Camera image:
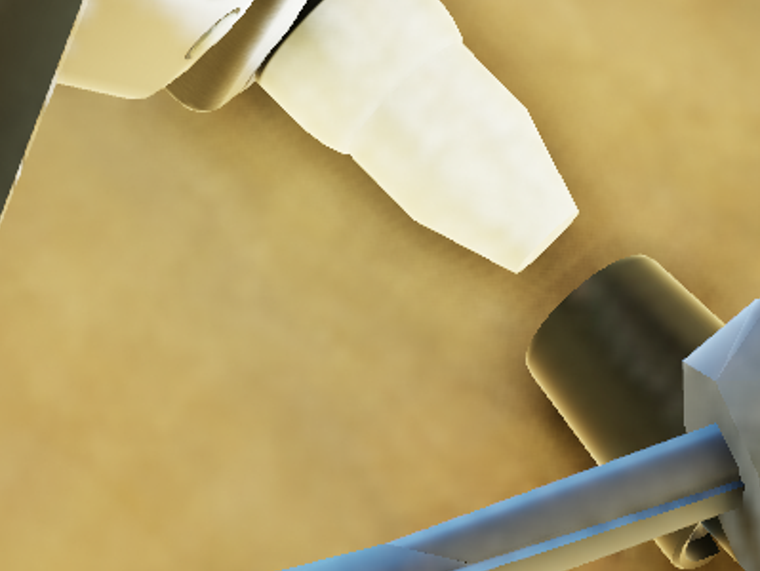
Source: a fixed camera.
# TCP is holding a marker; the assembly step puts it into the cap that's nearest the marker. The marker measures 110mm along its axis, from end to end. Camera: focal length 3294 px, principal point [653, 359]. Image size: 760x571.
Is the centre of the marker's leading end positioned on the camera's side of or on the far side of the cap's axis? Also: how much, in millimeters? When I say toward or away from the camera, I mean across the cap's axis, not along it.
Camera's side, 4.4 mm

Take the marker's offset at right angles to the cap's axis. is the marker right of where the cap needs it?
yes

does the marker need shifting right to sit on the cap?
no

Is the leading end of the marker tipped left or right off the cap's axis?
Right

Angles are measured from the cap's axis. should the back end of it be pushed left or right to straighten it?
right

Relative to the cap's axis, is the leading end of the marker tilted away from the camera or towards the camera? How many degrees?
Away, 15°

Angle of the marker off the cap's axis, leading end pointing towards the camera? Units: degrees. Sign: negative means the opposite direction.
-15

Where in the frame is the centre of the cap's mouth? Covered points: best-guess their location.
[590, 314]

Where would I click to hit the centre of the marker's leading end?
[546, 242]

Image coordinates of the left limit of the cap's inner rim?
[530, 368]

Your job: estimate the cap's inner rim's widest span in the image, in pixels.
159 px

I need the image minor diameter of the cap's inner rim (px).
50 px

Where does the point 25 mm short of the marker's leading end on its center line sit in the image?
[355, 48]

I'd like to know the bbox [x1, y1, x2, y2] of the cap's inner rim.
[528, 257, 651, 370]

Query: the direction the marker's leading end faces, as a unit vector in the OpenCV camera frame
[0.70, 0.71, -0.04]

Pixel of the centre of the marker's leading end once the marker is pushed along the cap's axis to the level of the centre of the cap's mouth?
[592, 292]
